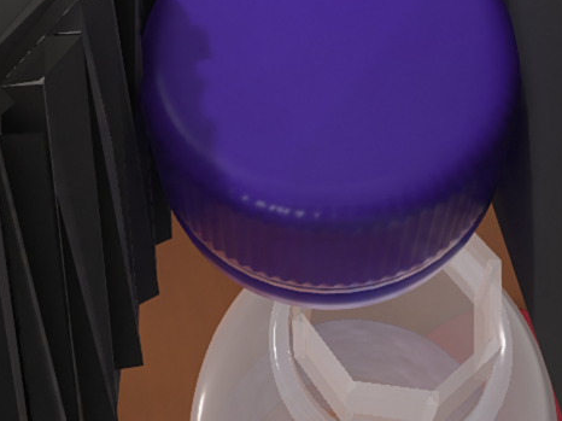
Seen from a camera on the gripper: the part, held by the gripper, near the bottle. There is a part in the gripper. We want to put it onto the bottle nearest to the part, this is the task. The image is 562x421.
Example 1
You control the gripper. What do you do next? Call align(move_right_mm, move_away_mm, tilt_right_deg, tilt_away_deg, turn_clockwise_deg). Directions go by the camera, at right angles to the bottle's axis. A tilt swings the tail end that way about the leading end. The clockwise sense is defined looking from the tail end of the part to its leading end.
align(8.7, -1.1, 1, 0, 0)

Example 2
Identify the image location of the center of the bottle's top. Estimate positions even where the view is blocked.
(399, 289)

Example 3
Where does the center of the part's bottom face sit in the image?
(329, 144)

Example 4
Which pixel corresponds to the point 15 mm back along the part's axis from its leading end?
(329, 47)

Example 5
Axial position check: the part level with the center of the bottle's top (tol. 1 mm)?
no

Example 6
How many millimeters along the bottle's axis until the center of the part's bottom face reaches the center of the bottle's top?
28 mm

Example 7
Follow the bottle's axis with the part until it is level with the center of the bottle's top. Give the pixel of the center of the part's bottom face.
(324, 268)

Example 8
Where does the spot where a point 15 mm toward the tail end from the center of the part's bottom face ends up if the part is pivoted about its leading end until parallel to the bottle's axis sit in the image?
(332, 47)
